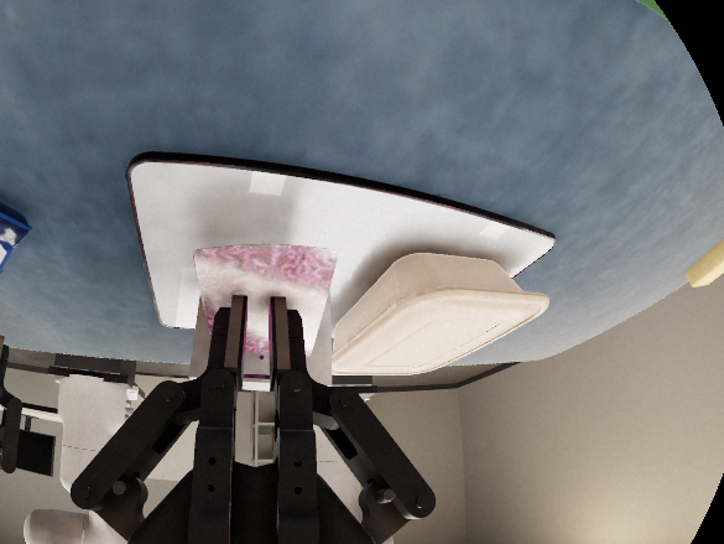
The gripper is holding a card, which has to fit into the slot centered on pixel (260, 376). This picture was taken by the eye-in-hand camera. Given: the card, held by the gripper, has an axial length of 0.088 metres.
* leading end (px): [261, 354]
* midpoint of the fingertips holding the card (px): [258, 320]
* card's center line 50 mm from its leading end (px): [263, 304]
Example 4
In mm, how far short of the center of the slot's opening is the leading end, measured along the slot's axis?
Hard to tell from nearly end-on: roughly 1 to 24 mm. A look from the side would help.
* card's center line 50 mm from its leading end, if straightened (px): [262, 322]
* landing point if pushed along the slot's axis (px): [261, 363]
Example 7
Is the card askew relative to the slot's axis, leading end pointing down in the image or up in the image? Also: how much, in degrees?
down, 11°
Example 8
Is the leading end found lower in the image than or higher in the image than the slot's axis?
higher
